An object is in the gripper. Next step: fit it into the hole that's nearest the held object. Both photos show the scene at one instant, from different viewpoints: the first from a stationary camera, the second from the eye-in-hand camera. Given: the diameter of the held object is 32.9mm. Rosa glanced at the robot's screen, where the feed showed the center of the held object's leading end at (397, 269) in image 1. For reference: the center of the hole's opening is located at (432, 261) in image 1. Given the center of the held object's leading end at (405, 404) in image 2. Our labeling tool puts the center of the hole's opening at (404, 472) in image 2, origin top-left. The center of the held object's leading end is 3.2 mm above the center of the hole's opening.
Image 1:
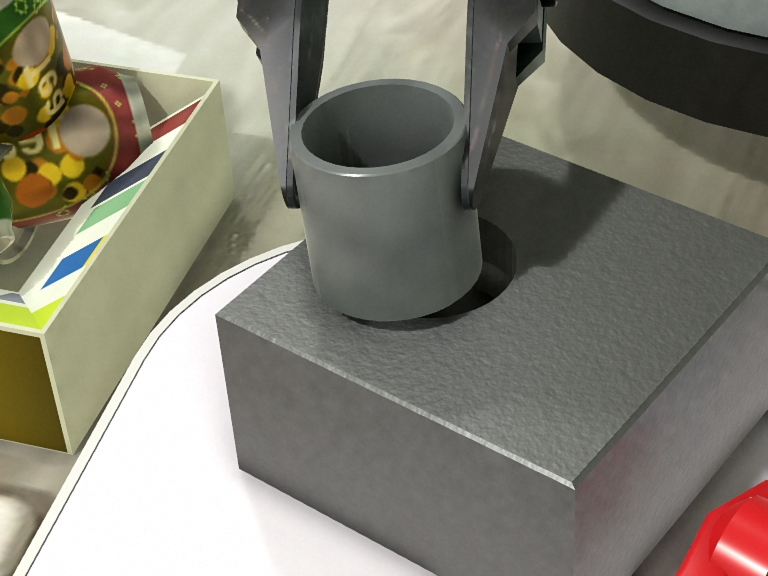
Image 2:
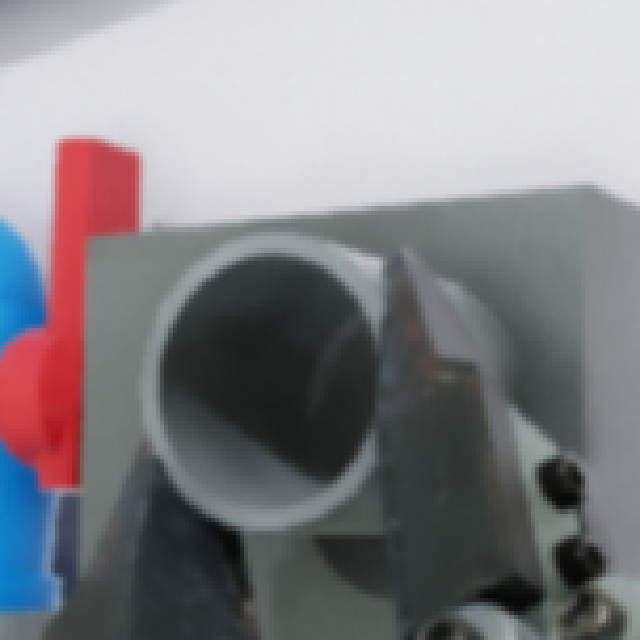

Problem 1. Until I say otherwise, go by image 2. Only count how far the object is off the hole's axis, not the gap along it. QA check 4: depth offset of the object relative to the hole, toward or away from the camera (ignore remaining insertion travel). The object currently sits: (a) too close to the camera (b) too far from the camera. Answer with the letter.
a
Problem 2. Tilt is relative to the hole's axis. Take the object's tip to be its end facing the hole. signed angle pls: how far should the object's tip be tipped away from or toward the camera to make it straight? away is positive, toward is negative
-4.8°
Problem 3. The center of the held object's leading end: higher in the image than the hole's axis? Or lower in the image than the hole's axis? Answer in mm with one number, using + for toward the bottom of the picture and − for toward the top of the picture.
-8.7
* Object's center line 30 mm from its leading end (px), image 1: (379, 138)
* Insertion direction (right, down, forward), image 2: [0.46, 0.05, 0.89]
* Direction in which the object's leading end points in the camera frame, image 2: [0.39, 0.05, 0.92]
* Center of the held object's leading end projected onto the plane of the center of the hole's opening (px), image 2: (418, 406)
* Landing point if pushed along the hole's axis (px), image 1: (398, 281)
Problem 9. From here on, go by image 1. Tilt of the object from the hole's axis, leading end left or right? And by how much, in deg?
Right, 3.4°
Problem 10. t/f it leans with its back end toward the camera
false
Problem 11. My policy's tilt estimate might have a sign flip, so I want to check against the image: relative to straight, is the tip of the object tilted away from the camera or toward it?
The tip is tilted toward the camera.
